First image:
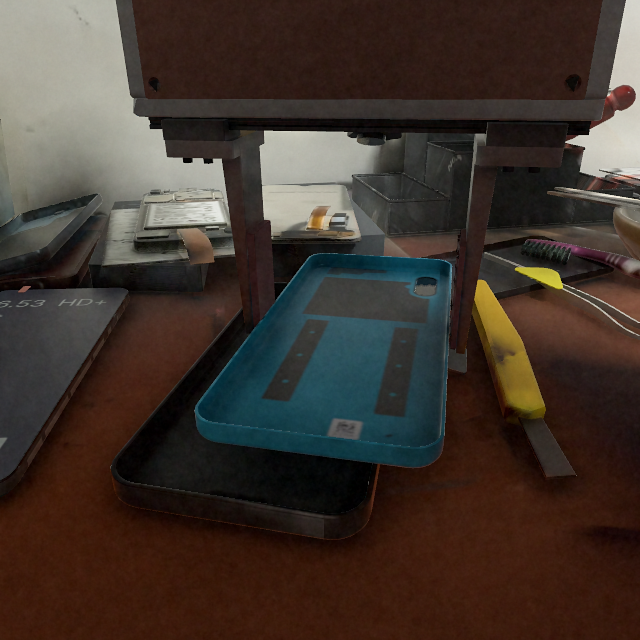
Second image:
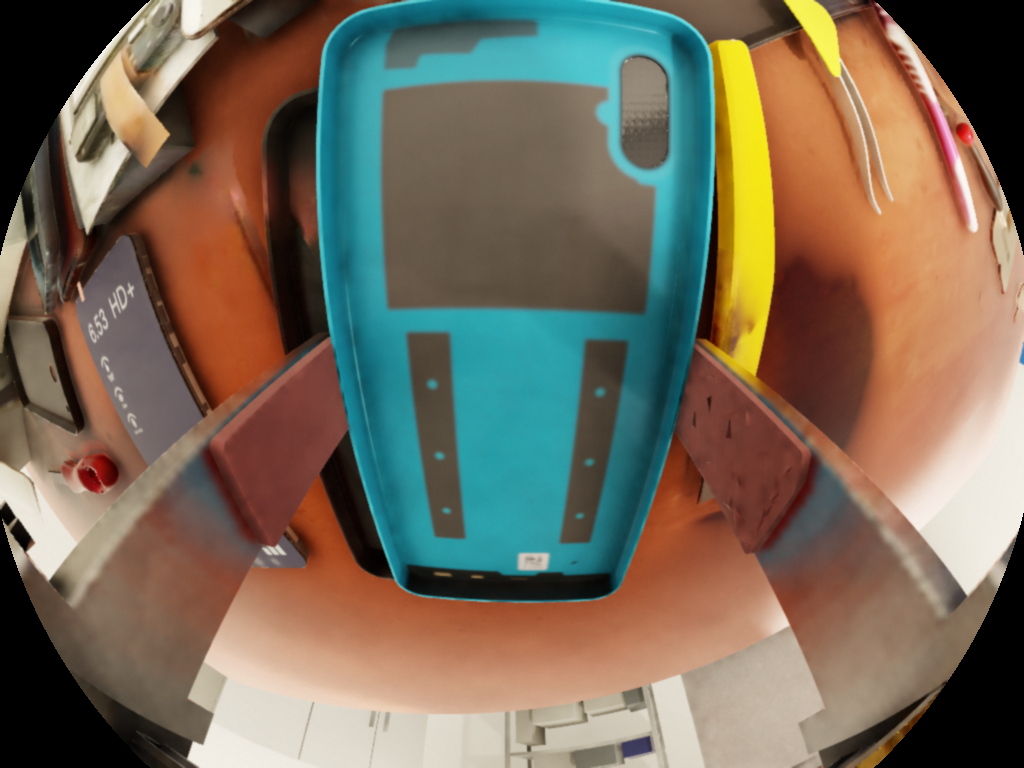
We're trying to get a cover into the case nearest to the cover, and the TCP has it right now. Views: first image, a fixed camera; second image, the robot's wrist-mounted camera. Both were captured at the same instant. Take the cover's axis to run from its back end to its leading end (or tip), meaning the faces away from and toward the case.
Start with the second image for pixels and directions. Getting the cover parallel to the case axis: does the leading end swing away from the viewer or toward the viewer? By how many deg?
0°

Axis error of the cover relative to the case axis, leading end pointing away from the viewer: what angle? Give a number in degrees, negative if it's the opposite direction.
0

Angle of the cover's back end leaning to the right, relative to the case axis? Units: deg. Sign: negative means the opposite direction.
-1

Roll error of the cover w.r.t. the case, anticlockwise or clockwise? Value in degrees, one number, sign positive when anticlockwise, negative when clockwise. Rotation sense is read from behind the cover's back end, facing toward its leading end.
-1

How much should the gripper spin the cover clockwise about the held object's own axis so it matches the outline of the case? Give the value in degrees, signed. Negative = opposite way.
-1

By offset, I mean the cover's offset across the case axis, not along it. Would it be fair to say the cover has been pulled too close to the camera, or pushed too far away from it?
pulled
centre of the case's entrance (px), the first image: (297, 359)
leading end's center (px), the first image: (355, 335)
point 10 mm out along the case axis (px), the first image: (296, 337)
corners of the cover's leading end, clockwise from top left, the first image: (313, 266), (450, 274), (439, 475), (189, 442)
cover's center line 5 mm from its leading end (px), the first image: (355, 325)
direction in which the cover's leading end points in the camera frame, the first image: [0.02, 0.91, 0.42]
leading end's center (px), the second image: (511, 374)
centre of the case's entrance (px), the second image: (426, 402)
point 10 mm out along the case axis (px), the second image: (418, 422)
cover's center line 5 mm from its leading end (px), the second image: (511, 384)
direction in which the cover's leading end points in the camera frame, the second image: [0.01, -0.43, 0.90]
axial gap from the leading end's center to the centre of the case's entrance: 7.7 mm
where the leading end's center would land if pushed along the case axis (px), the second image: (511, 362)
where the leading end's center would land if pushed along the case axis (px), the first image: (354, 351)

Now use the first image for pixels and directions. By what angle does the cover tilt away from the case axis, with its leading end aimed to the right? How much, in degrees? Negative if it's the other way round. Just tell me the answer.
1

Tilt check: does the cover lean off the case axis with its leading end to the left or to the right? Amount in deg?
right, 1°

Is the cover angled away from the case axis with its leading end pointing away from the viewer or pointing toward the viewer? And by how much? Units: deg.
0°

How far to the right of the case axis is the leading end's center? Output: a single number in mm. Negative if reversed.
24.3

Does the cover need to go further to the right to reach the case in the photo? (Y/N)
N
